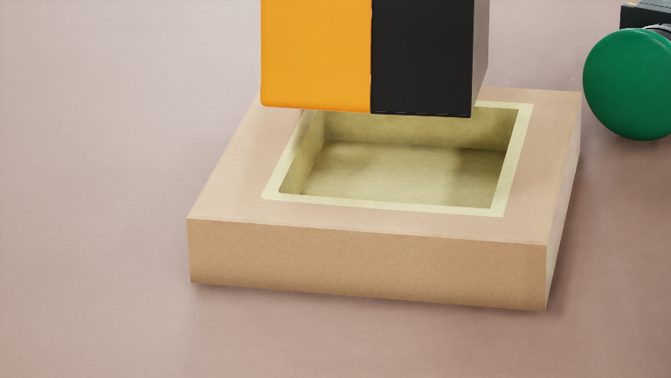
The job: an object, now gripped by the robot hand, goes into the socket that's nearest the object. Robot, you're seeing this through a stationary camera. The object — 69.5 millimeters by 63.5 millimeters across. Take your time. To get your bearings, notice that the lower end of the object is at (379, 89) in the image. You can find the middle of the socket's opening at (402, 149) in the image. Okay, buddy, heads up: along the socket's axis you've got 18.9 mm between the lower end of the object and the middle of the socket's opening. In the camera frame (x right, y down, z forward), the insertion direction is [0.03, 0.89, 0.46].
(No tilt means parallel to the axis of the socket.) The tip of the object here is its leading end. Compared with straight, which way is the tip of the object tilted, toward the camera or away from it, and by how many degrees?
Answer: Toward the camera, 11°
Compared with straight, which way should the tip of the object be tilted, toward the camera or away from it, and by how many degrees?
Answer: Away from the camera, 11°
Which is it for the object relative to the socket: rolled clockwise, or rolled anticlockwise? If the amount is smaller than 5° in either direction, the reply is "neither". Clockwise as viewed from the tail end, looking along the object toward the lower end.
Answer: neither
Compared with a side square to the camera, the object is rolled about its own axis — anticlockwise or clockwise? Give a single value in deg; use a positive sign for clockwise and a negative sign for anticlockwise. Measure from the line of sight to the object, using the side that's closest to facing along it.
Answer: 7
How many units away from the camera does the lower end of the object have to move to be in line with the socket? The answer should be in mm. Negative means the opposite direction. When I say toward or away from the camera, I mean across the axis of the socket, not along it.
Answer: -4.9
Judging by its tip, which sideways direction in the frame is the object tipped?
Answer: Left
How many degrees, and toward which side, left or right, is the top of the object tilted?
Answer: 2 degrees, right
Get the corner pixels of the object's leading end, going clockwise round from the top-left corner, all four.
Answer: (297, 61), (487, 69), (470, 119), (260, 110)
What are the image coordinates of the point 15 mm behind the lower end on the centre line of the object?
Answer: (379, 42)
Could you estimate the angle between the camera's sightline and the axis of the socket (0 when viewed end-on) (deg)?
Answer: 64
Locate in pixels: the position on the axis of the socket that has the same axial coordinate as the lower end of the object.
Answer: (401, 95)
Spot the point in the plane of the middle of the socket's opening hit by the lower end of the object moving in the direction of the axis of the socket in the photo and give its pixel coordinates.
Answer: (380, 143)
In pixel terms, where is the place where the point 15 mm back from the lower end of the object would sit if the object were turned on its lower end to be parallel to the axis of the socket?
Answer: (378, 44)
